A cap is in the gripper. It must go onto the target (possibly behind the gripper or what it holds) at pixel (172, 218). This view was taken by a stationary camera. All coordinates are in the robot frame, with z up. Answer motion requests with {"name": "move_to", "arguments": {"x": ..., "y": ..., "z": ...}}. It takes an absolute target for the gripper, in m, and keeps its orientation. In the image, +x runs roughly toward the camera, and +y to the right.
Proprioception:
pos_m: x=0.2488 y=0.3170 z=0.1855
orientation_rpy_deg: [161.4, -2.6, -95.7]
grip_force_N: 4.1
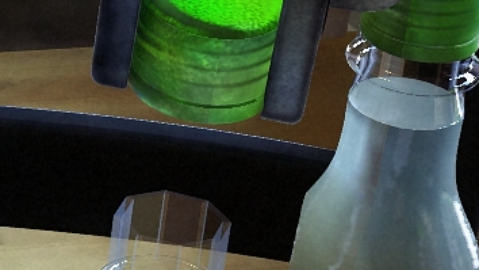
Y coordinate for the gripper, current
0.3170
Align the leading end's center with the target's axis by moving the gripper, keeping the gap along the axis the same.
{"name": "move_to", "arguments": {"x": 0.2507, "y": 0.3158, "z": 0.1855}}
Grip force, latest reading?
4.1 N
